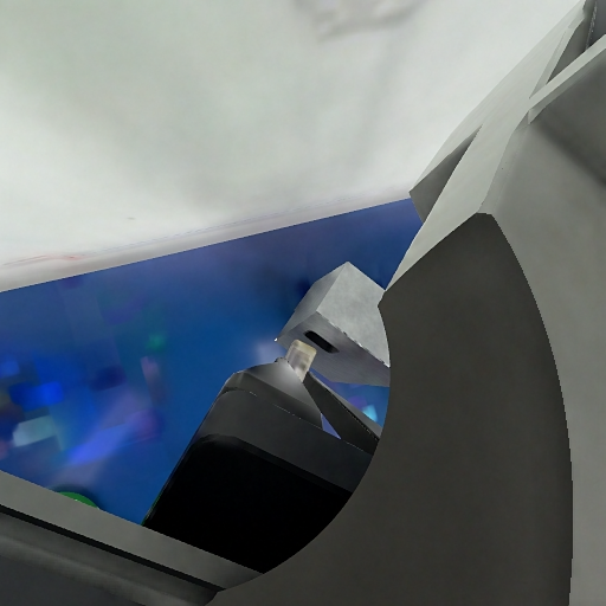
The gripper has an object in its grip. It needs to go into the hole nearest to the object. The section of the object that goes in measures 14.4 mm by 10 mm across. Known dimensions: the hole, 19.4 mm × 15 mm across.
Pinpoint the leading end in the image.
(305, 344)
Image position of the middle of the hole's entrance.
(320, 342)
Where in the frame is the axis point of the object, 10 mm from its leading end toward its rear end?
(297, 361)
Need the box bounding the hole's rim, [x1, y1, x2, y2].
[303, 330, 339, 353]
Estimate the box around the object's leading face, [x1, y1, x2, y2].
[292, 337, 318, 351]
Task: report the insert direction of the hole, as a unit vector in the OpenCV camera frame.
[0.52, -0.75, 0.42]
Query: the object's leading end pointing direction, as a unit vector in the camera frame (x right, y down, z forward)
[0.42, -0.81, 0.42]
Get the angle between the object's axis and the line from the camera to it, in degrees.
75°
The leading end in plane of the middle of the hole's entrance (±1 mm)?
no
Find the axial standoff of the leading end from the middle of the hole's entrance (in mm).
6 mm
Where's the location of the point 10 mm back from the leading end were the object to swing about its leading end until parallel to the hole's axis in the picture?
(295, 360)
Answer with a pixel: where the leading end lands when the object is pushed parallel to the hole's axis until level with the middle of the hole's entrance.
(310, 335)
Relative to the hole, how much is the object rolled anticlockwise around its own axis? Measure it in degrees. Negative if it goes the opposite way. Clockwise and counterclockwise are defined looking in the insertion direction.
7
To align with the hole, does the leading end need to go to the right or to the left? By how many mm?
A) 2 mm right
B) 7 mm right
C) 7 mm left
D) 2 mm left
B
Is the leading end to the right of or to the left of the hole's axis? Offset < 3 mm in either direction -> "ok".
left
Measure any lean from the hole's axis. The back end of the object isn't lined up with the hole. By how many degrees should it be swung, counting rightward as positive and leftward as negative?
-7°
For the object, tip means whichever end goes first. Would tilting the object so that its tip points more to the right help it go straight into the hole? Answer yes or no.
yes
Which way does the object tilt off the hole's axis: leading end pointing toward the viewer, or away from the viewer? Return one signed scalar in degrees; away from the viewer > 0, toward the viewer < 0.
-1
